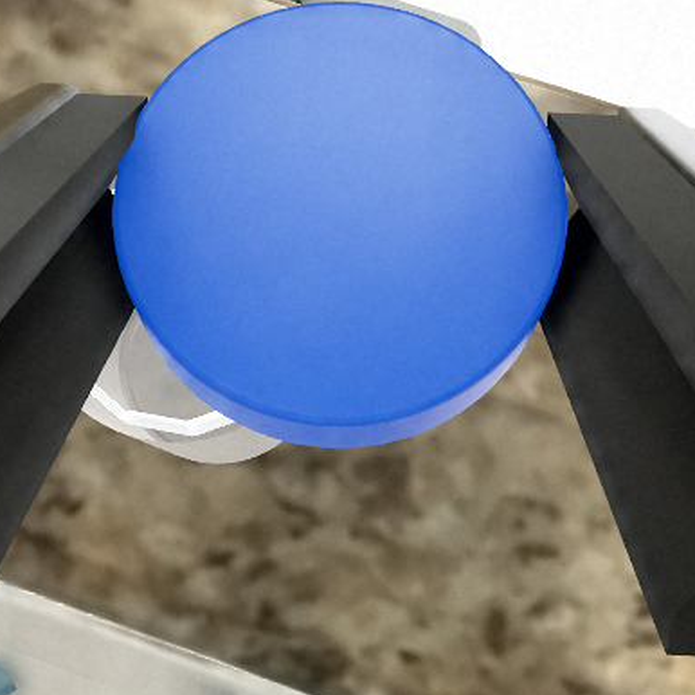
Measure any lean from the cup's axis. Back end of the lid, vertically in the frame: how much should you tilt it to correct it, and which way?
5°, down
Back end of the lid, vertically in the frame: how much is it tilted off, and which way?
5°, up
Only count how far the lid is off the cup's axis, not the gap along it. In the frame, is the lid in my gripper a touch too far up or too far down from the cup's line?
down
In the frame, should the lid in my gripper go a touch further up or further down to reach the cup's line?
up
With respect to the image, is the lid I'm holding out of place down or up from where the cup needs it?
down
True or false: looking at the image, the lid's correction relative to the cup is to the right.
False
